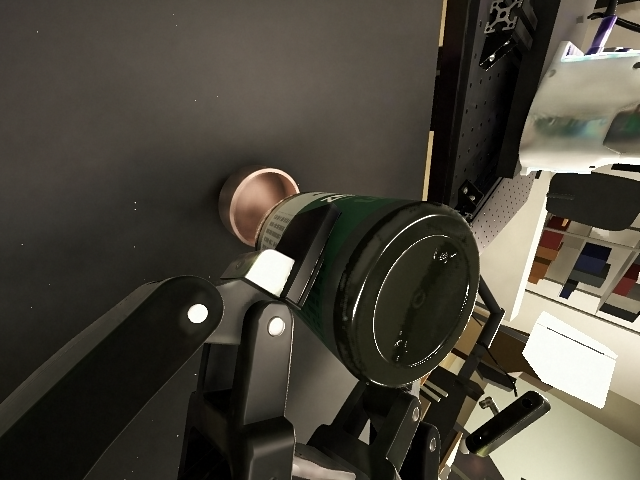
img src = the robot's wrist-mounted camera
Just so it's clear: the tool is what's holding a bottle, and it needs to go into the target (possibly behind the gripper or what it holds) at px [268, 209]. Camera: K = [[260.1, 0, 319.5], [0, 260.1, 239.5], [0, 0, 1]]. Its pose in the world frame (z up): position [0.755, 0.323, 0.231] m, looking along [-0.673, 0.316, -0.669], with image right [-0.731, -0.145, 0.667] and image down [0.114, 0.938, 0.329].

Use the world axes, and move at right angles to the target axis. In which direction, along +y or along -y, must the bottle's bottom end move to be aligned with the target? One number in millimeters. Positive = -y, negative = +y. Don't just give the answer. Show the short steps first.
Move down in the image ≈ -10.1 mm, along [0.44, 0.90, 0.00]
Move farther from the camera ≈ -18.7 mm, along [-0.90, 0.44, 0.00]
y: -10.1 × 0.9 + -18.7 × 0.44 = -17.3 mm
So: 17.3

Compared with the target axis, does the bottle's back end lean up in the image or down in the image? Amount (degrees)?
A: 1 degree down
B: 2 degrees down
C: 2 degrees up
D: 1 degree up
C

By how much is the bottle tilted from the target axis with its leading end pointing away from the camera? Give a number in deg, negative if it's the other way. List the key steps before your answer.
Leading end at (289, 237)
50 mm back along its center line: (326, 254)
If it were straight, that would be at (341, 265)
The difference has a component of 15.7 px closer to the camera
At about 1.12 px/mm, that's 15.7 / 1.12 = 14.0 mm
Its back end leans asin(14.0 / 50) = 16° that way, so its leading end points farther from the camera
So: 16

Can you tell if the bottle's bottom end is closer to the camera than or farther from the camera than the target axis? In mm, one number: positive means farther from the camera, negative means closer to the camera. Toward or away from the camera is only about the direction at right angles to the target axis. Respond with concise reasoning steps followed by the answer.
Leading end at (289, 237), target at (268, 209)
Gap along the axis ≈ 8.9 mm
Pushed straight in, it lands at (281, 233)
Its miss has a component of 22.0 px farther from the camera
Scale that way ≈ 1.18 px/mm
Offset = 22.0 / 1.18 = 18.6 mm
So: 18.6

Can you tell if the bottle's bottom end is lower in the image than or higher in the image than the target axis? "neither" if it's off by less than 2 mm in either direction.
lower

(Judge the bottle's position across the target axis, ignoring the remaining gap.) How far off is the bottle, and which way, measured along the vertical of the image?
10.1 mm toward the bottom

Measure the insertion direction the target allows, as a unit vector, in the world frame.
[0.00, 0.00, -1.00]

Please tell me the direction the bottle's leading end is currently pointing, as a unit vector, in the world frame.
[-0.24, 0.16, -0.96]

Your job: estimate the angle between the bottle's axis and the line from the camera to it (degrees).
25 degrees
